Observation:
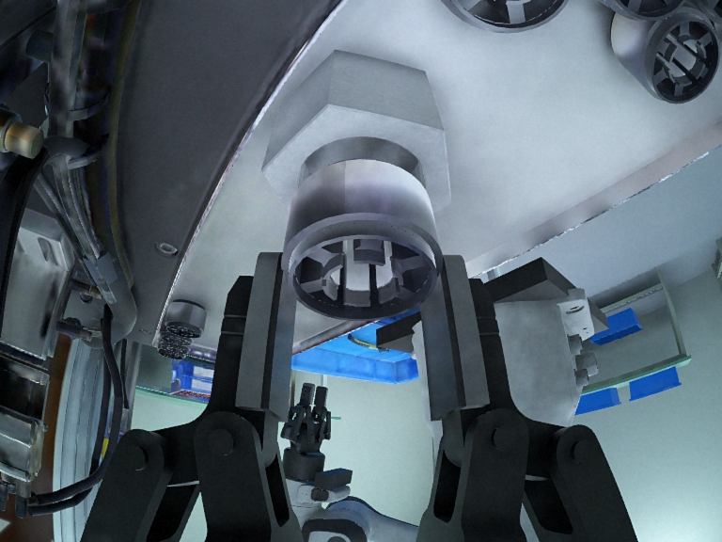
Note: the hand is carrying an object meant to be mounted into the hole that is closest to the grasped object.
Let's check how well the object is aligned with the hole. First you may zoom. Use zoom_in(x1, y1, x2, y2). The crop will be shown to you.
zoom_in(230, 70, 520, 360)
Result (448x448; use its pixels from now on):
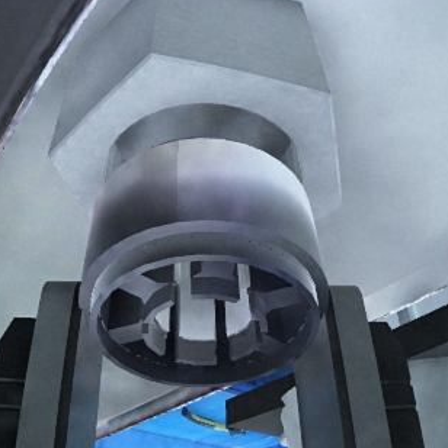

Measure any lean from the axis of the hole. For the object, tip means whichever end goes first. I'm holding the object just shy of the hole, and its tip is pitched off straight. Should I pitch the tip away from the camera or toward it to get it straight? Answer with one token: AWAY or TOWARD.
TOWARD

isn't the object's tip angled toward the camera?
no

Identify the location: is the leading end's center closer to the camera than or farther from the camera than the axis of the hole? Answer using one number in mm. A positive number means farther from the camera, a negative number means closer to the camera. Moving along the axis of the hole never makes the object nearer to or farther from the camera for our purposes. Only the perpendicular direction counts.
-4.1

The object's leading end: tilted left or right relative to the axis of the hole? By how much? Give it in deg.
0.8° left

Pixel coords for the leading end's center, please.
(201, 214)

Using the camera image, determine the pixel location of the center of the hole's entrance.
(203, 181)

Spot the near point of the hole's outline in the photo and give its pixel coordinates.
(202, 102)

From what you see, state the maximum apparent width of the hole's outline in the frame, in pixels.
200

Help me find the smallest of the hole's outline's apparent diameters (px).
136

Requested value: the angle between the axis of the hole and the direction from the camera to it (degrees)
46.8

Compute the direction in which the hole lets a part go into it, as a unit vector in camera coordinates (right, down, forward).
[0.00, -0.88, 0.48]

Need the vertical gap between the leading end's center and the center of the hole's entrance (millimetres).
11.7

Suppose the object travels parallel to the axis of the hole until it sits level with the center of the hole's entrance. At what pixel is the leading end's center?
(201, 166)

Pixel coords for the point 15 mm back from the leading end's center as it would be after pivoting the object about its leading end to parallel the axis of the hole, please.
(202, 291)
